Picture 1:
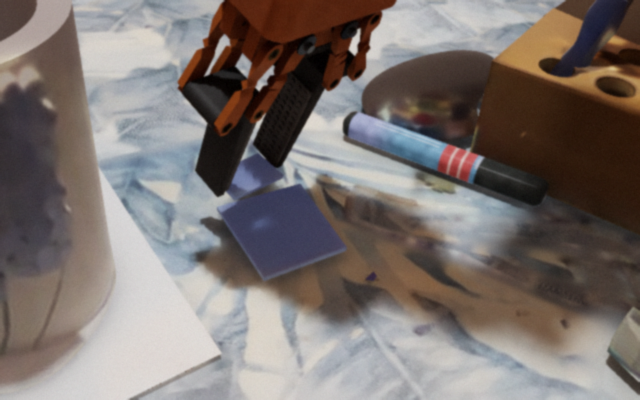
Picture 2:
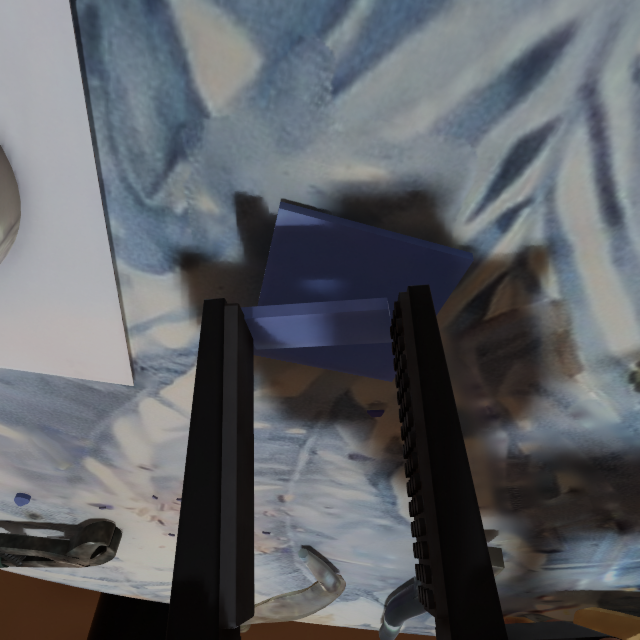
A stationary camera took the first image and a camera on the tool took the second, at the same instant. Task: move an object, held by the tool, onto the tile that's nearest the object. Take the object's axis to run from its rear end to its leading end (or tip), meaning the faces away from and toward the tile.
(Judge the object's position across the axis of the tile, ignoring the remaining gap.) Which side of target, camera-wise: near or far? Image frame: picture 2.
Near.

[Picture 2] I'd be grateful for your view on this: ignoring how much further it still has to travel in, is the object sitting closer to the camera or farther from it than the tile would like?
closer

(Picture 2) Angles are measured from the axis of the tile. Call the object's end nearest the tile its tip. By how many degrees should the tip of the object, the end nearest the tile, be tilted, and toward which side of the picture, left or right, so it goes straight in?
6° to the right

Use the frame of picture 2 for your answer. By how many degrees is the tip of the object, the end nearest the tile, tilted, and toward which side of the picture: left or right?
6° to the left

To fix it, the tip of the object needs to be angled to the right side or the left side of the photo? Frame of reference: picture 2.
It needs to be angled to the right side.

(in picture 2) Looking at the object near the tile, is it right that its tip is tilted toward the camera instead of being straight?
Yes

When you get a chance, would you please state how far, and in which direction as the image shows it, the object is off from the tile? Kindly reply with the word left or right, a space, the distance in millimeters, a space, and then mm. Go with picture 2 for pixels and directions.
left 7.1 mm

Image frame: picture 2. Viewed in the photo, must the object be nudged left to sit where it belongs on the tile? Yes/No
No
